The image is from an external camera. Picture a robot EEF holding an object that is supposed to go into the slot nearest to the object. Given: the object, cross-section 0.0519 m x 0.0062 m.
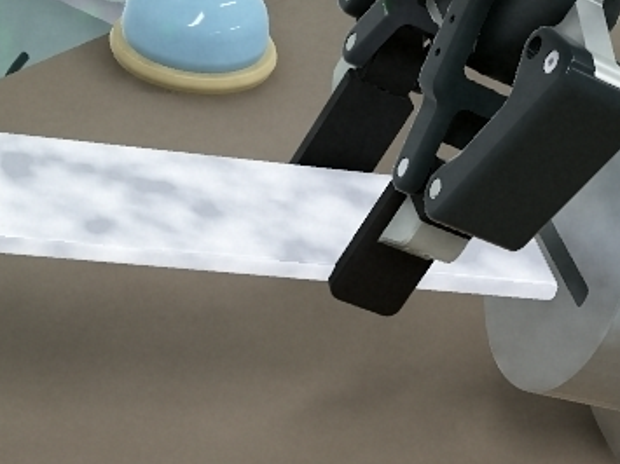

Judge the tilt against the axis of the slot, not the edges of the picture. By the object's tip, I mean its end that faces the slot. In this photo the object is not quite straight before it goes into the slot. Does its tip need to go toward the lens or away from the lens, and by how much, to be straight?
Away from the lens, 5.1°
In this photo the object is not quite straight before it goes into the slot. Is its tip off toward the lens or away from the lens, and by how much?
Toward the lens, 5.1°
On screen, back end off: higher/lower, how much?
Lower, 8.0°
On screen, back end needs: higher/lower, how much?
Higher, 8.0°
